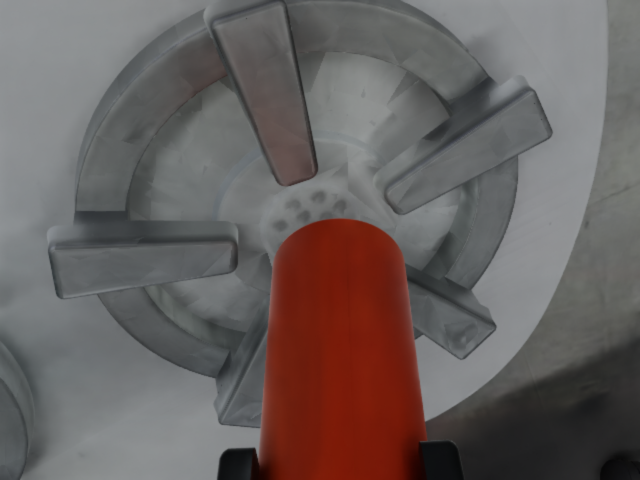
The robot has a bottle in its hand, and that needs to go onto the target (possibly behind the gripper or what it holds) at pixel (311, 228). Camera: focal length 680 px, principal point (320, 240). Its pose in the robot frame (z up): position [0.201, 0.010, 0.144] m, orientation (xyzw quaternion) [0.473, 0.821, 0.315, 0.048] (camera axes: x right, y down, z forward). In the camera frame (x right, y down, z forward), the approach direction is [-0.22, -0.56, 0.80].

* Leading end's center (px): (338, 267)
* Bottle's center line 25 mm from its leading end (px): (340, 336)
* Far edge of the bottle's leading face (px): (355, 311)
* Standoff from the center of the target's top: 19 mm
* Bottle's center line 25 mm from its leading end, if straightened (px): (363, 328)
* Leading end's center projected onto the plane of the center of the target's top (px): (322, 228)
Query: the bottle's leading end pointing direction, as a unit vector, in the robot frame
[-0.19, 0.14, -0.97]
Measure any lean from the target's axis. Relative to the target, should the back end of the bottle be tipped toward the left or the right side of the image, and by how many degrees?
Toward the right side, 14 degrees
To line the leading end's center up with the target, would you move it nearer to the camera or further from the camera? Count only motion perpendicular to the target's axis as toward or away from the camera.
Nearer
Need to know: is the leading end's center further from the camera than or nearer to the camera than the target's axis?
Further
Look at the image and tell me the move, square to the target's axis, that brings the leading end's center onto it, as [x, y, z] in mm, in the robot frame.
[1.4, -3.3, 0.0]
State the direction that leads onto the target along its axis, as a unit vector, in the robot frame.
[0.00, 0.00, -1.00]
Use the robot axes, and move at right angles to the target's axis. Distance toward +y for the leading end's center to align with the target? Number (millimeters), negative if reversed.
-3
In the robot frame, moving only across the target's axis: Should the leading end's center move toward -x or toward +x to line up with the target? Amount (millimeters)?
1 mm +x
